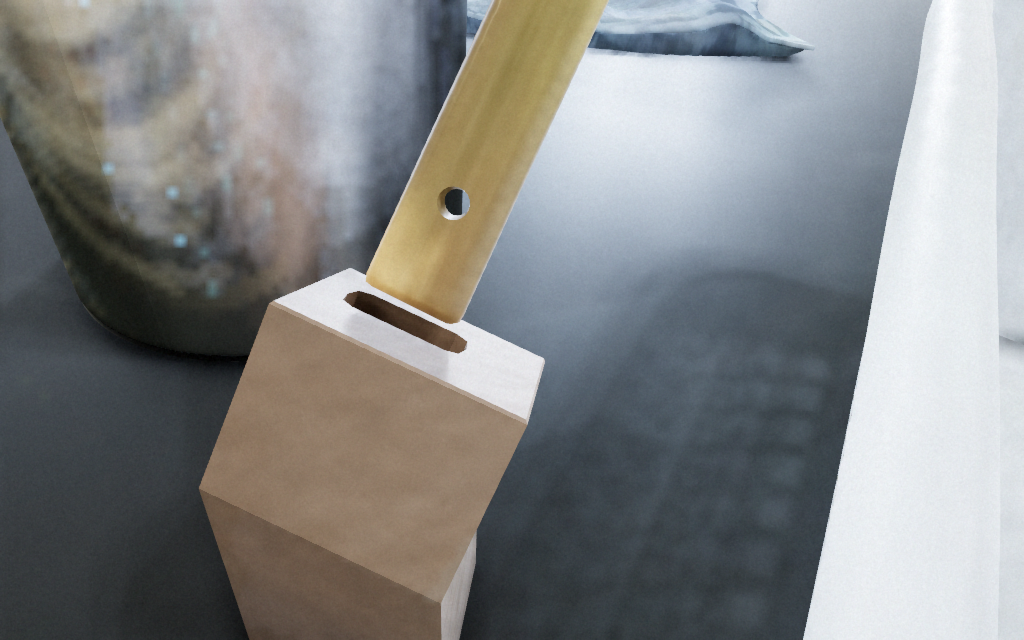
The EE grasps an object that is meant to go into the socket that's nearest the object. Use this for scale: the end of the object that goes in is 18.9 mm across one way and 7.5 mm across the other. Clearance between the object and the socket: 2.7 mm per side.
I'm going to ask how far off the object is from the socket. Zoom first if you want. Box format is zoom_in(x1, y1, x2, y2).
zoom_in(210, 0, 780, 570)
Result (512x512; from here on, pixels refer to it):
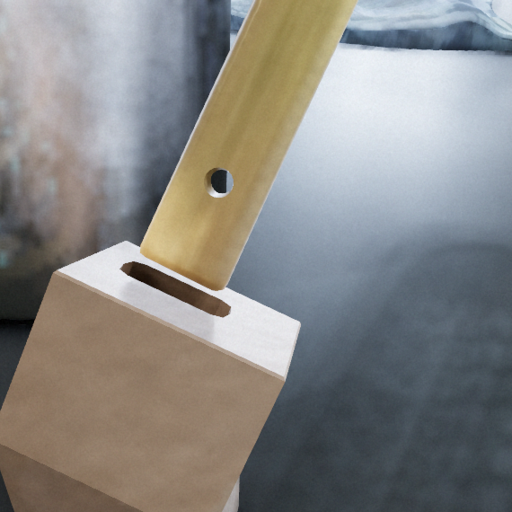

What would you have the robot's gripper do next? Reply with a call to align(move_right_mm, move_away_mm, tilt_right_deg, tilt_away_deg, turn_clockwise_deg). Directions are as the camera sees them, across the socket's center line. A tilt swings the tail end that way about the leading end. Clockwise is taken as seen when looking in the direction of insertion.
align(0.6, 3.8, -1, 0, 1)

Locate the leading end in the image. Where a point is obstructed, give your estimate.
(180, 273)

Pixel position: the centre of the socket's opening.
(177, 288)

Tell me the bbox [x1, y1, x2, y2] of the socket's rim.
[121, 262, 231, 316]

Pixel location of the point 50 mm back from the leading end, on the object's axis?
(289, 33)

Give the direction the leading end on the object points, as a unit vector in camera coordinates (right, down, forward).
[-0.43, 0.88, 0.22]

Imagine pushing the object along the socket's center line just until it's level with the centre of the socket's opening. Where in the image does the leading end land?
(172, 292)
